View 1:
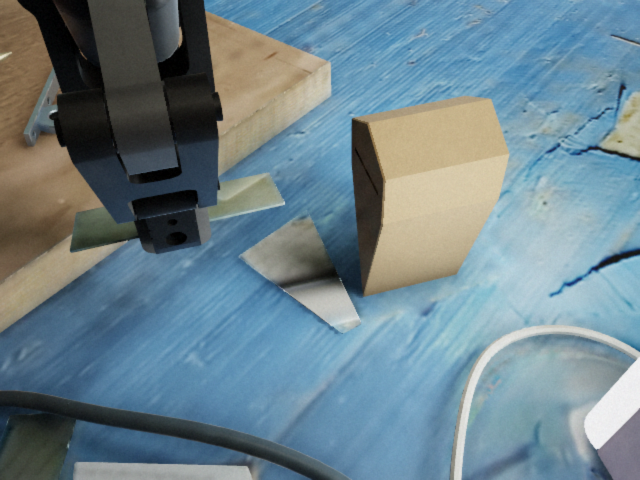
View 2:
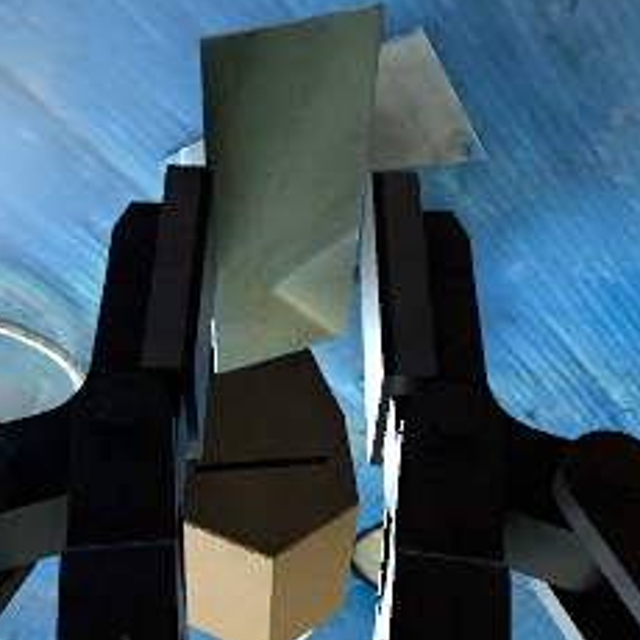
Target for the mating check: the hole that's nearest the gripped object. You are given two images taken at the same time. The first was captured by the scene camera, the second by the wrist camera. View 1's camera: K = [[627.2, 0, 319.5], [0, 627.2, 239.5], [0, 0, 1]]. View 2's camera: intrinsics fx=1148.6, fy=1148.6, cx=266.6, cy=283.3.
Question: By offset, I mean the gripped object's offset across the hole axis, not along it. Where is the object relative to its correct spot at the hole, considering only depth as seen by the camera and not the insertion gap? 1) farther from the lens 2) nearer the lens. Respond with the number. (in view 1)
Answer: 1

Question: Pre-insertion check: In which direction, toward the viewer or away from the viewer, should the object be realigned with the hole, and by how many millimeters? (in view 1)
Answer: Toward the viewer, 3.6 mm

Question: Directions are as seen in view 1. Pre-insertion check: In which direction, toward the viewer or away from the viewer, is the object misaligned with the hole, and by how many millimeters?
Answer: Away from the viewer, 3.6 mm
